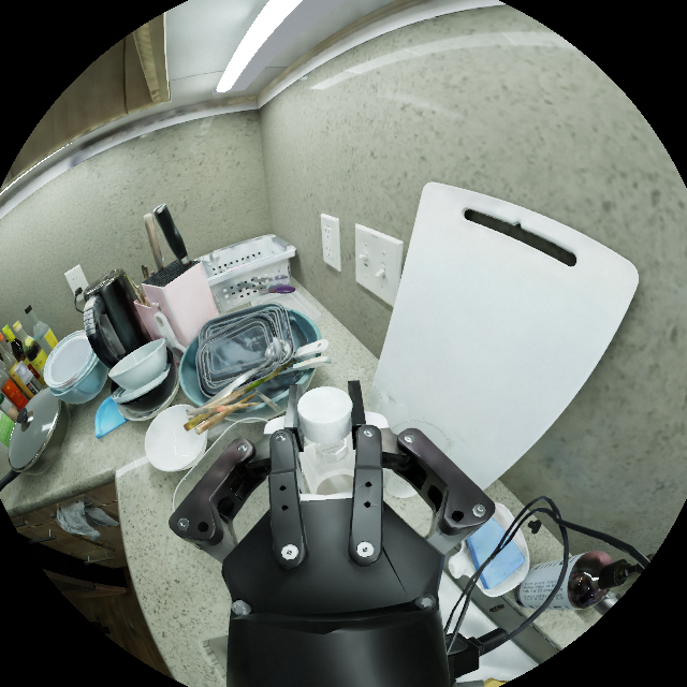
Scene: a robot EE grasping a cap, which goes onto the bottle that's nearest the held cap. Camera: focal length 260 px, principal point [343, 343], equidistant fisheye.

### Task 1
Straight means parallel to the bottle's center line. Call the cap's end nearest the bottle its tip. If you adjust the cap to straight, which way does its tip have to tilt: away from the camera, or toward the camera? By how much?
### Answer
Away from the camera, 12 degrees
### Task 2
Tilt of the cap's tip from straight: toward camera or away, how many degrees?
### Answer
Toward, 12°
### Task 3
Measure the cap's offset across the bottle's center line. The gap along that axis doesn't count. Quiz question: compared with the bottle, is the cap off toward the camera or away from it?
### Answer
Toward it
